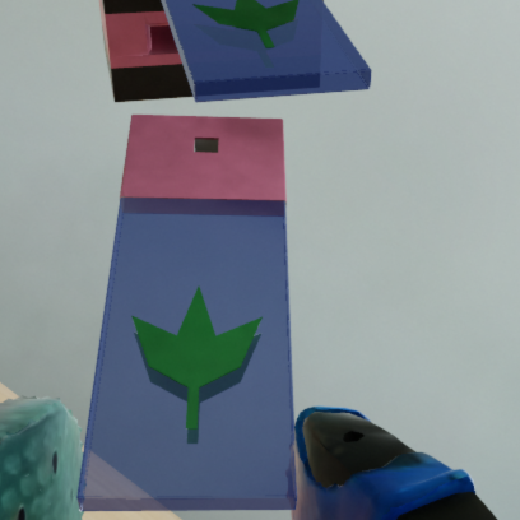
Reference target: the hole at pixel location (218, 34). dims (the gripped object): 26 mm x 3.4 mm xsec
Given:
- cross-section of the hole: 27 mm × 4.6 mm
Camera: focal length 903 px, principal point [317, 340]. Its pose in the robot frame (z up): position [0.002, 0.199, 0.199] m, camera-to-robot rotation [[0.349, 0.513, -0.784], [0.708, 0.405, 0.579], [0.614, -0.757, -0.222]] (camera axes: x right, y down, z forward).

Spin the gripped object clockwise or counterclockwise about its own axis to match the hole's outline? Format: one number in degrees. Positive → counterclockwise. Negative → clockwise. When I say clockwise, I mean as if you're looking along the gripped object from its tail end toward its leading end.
0
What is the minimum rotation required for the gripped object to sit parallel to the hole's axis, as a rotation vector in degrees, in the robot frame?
[0, -13, 2]
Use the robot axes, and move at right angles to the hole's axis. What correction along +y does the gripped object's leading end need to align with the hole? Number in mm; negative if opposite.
4.7
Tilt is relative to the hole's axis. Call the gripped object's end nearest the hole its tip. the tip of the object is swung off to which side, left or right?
right
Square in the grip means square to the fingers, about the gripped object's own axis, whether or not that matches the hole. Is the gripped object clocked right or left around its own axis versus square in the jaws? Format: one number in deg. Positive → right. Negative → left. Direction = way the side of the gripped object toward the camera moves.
1
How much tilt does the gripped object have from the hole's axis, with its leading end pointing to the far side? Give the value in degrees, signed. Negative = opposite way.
-5
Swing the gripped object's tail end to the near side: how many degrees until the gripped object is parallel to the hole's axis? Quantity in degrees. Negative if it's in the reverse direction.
5
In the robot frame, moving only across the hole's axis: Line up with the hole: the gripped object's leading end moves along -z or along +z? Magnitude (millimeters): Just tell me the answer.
+z, 5.9 mm
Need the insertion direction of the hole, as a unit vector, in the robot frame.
[-0.98, 0.00, 0.17]
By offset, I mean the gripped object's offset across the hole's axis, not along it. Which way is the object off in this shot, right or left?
It's off to the left.
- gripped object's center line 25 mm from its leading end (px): [203, 219]
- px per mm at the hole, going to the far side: 4.8
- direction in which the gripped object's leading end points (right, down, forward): [-0.05, -0.75, 0.66]
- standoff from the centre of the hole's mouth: 35.1 mm
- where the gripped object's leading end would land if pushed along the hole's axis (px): [182, 43]
